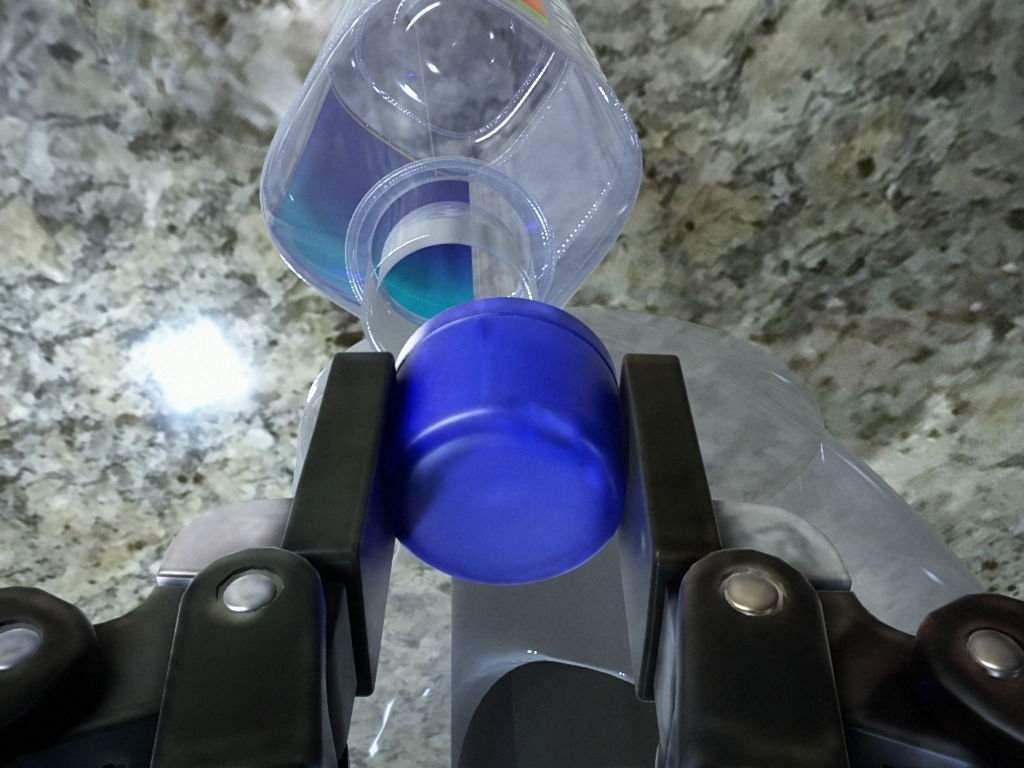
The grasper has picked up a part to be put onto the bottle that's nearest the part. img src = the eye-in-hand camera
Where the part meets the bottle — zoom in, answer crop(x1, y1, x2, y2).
crop(250, 170, 710, 630)
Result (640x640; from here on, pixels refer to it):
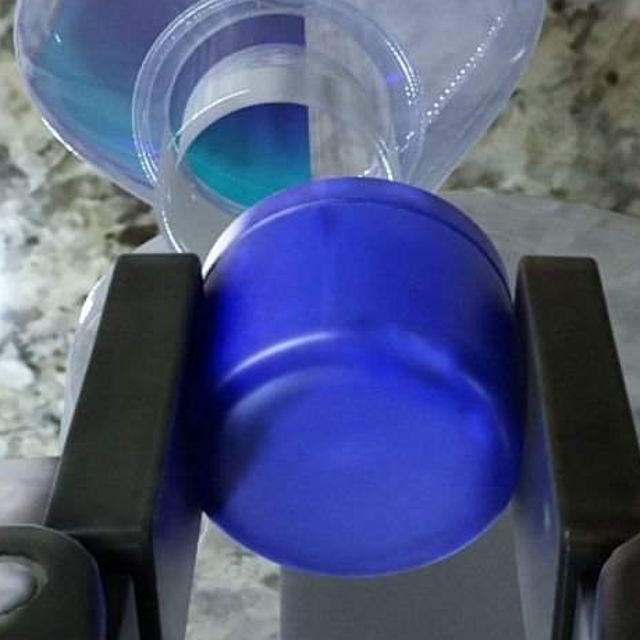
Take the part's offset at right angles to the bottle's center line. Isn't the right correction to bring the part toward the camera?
Yes
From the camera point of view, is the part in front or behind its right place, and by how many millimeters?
Behind, 7.3 mm
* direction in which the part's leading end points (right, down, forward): [0.00, -0.59, 0.81]
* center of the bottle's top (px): (279, 201)
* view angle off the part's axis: 37°
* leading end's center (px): (354, 309)
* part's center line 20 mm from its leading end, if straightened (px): (365, 431)
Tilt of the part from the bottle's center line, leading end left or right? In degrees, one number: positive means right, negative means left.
3
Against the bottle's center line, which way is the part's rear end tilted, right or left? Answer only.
left
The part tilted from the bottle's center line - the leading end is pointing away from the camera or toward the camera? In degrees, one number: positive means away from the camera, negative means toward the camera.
-5
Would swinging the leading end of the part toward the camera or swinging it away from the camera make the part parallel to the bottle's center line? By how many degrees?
away, 5°
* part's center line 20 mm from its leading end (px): (352, 447)
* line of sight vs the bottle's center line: 27°
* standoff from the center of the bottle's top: 9.5 mm
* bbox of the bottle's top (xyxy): [153, 85, 404, 307]
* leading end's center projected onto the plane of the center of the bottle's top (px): (350, 261)
